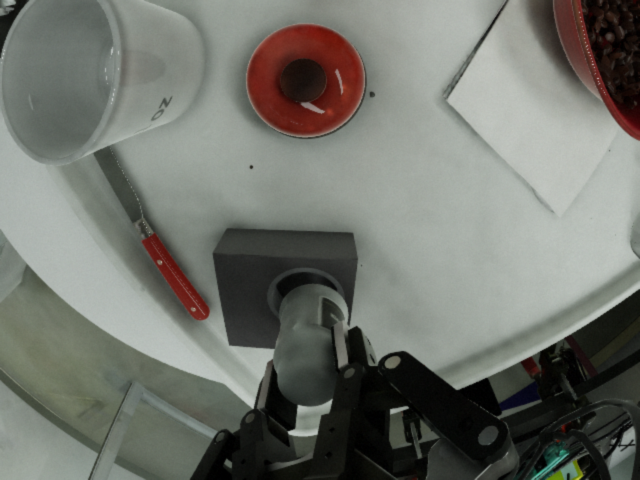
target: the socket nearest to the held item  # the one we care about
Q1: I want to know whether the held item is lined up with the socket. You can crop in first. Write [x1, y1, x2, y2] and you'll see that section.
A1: [190, 210, 430, 450]
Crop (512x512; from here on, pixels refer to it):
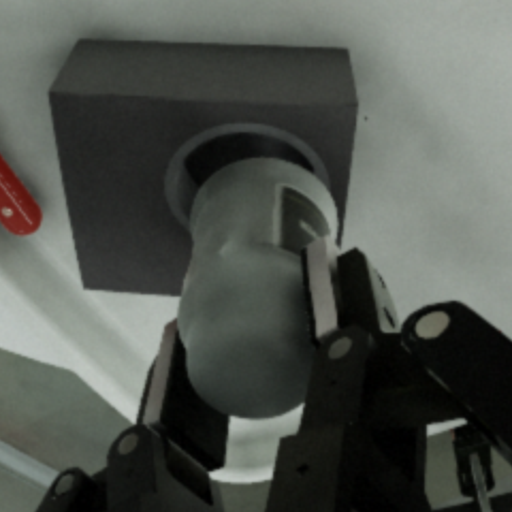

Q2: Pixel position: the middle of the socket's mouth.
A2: [247, 192]

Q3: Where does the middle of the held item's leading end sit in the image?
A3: [264, 222]

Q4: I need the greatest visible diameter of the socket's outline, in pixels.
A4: 144

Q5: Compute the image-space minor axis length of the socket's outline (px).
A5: 112

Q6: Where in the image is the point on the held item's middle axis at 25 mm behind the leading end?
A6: [260, 267]

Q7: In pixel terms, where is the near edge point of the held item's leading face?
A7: [268, 156]

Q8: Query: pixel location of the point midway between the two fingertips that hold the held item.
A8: [262, 299]

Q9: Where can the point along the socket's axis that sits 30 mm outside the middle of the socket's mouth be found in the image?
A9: [242, 259]

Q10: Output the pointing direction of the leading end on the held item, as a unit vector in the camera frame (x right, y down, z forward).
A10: [0.02, -0.27, 0.96]

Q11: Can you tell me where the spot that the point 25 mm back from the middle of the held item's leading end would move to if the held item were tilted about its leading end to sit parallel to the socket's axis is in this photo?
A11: [262, 282]

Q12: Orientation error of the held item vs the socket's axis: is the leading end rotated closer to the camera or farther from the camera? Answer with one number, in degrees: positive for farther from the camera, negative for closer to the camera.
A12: 12

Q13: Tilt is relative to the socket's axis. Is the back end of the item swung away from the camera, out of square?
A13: No

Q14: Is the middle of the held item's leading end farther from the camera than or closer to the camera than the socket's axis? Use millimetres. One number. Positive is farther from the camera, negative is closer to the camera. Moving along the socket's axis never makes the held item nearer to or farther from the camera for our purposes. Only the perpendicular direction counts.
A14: 2.1

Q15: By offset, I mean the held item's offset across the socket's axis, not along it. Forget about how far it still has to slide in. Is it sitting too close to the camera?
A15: No
